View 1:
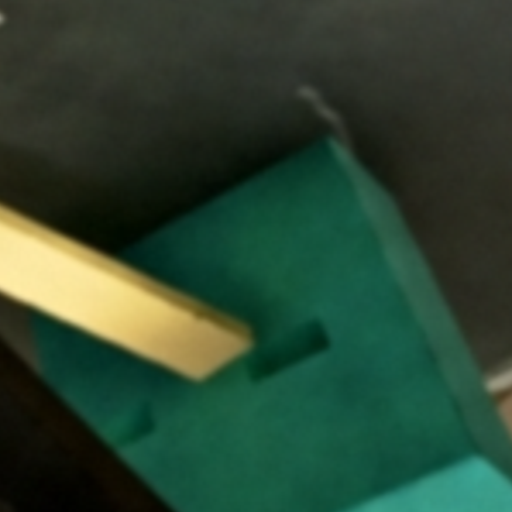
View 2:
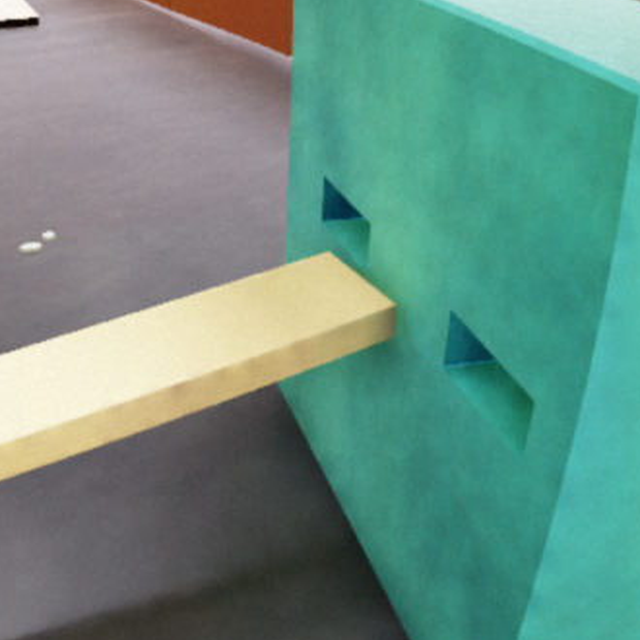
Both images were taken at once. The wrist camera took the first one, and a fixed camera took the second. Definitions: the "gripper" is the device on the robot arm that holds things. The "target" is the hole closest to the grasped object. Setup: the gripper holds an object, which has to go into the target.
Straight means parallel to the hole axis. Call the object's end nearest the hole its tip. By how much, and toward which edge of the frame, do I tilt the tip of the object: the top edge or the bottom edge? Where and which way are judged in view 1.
11° toward the bottom edge

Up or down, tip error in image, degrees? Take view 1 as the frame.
Up 11°

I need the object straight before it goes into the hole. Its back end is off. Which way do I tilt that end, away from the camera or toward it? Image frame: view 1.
Toward the camera.

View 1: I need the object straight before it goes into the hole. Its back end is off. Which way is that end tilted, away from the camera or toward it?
Away from the camera.

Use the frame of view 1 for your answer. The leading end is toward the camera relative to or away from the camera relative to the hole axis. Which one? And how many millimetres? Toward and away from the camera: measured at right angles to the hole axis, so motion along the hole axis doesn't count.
7 mm away

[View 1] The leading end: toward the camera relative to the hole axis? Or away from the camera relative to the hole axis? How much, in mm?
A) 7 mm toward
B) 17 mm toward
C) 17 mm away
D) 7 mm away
D

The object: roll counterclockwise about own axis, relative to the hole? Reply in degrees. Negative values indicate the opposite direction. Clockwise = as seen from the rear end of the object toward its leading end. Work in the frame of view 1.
-2
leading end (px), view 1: (225, 354)
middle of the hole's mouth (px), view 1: (285, 350)
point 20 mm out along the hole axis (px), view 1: (205, 286)
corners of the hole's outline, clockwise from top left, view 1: (241, 354), (319, 316), (331, 346), (252, 385)
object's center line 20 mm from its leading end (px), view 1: (113, 300)
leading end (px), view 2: (364, 291)
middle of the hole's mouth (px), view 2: (344, 222)
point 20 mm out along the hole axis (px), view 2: (124, 239)
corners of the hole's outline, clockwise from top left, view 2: (324, 175), (370, 224), (366, 275), (321, 221)
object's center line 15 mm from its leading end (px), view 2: (206, 344)
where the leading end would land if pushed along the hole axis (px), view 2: (374, 290)
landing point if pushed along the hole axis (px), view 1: (229, 357)

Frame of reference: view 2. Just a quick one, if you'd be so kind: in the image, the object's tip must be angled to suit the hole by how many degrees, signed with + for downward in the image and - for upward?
+11°

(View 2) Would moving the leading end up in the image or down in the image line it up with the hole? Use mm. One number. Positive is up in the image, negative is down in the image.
6

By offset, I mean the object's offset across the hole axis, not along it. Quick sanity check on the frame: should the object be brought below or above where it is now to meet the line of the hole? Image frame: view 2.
Above
